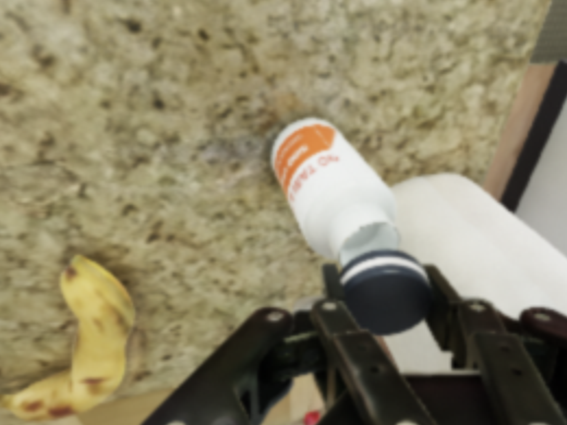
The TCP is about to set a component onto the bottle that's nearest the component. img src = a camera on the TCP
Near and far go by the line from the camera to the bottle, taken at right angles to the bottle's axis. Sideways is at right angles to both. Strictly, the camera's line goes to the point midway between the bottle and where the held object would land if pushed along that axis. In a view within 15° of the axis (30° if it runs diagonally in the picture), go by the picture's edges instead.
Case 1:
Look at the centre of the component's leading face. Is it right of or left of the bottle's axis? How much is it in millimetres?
Left, 4.1 mm
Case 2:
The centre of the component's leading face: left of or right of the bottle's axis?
Left
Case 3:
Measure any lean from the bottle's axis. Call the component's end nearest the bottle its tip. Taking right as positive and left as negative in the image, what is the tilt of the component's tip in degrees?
14°
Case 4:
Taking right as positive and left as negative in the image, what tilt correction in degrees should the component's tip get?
-14°
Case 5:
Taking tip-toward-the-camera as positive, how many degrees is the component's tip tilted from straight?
-10 degrees
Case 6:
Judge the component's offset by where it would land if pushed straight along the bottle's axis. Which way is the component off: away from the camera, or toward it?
away
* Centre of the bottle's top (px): [369, 249]
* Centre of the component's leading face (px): [380, 282]
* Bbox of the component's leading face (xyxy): [336, 248, 425, 312]
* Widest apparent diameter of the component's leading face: 90 px
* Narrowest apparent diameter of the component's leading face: 63 px
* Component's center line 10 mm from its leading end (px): [384, 299]
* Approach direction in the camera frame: [-0.29, -0.59, 0.76]
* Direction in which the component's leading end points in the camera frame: [0.00, -0.59, 0.81]
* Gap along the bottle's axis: 15.6 mm
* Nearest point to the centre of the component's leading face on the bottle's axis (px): [384, 271]
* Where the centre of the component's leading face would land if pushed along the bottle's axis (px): [366, 259]
